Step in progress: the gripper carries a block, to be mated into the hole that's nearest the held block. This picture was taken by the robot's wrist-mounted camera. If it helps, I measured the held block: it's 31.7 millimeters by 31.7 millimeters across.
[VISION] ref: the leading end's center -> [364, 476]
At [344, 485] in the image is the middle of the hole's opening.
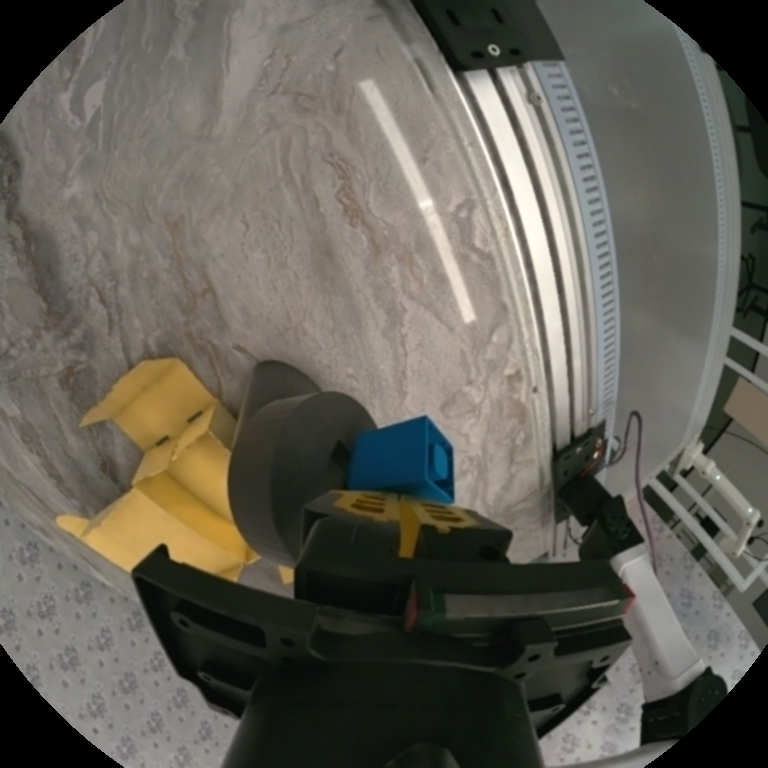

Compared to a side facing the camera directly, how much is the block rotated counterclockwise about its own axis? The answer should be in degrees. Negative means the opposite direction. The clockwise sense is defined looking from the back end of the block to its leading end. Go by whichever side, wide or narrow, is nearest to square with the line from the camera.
-30
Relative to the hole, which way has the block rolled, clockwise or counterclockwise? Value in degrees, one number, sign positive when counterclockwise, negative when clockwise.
9
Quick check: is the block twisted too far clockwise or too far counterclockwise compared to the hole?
counterclockwise
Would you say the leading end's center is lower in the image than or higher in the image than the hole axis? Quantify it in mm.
higher, 5 mm
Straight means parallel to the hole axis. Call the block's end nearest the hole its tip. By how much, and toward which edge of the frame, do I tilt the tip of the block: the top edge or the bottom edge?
9° toward the top edge
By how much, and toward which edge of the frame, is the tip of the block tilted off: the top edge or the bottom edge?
9° toward the bottom edge
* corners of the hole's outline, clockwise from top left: [338, 438], [369, 475], [350, 529], [312, 496]
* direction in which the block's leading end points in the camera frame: [-0.84, 0.30, 0.45]
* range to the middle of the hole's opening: 17.5 cm
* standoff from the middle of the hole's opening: 13 mm
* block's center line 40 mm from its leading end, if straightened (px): [437, 474]
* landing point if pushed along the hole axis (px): [343, 476]
